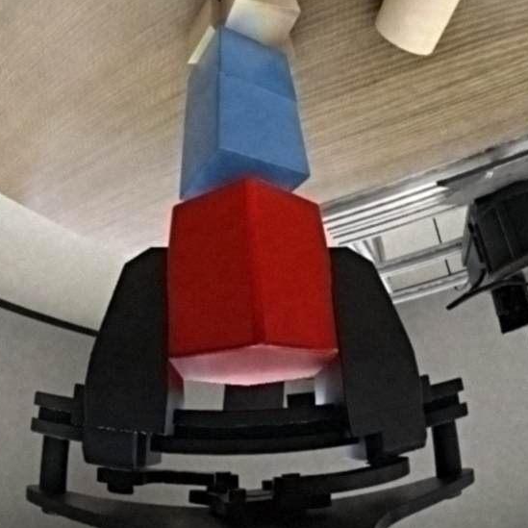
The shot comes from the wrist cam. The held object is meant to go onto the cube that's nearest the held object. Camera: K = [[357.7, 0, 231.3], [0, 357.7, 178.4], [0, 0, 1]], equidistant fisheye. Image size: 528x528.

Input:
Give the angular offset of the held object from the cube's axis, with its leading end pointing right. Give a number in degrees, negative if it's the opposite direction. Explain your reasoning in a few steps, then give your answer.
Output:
Leading end at [245, 228]
30 mm back along its center line: [249, 329]
If it were straight, that would be at [250, 332]
The difference has a component of 0.8 px left
At about 4.05 px/mm, that's 0.8 / 4.05 = 0.2 mm
Its tail end leans asin(0.2 / 30) = 0° that way
So: 0
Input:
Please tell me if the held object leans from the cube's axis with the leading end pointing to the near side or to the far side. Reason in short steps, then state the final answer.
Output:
If it were straight, the held object would be seen about 63° from end-on
It's seen about 56° from end-on
Its tail end leans 63 - 56 = 7° to the near side, so its leading end points to the far side
So: Far side
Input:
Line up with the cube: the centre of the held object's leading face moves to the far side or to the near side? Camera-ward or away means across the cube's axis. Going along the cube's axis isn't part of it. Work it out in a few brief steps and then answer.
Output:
Leading end at [245, 228], cube at [242, 190]
Gap along the axis ≈ 11.9 mm
Pushed straight on, it lands at [244, 193]
Its miss has a component of 3.3 px to the far side
Scale that way ≈ 1.81 px/mm
Offset = 3.3 / 1.81 = 1.8 mm
So: Near side
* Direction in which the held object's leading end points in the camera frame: [-0.01, -0.74, 0.67]
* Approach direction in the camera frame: [-0.02, -0.82, 0.58]
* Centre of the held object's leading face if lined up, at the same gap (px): [244, 225]
